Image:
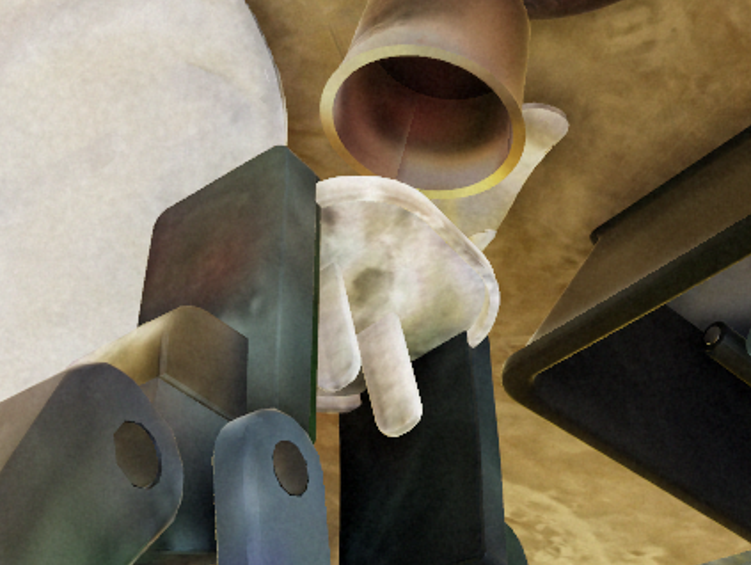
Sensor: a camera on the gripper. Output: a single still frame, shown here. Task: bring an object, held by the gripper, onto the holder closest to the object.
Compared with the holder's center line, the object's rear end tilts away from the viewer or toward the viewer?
Toward

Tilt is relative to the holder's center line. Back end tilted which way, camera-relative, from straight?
Toward the camera.

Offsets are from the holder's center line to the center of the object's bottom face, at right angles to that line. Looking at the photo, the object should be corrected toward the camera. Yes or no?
Yes

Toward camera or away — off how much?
5 mm away from the camera.

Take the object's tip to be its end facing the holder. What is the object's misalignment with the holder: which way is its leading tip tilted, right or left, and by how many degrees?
Left, 21 degrees

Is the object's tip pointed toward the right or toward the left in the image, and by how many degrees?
Toward the left, 21°

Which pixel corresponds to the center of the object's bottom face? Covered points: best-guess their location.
(345, 295)

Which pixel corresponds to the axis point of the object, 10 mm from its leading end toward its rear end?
(359, 352)

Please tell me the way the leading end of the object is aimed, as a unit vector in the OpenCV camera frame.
[-0.16, -0.72, 0.67]

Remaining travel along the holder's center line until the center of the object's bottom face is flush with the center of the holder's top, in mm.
28 mm

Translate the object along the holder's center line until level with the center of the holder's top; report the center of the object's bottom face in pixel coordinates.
(390, 144)
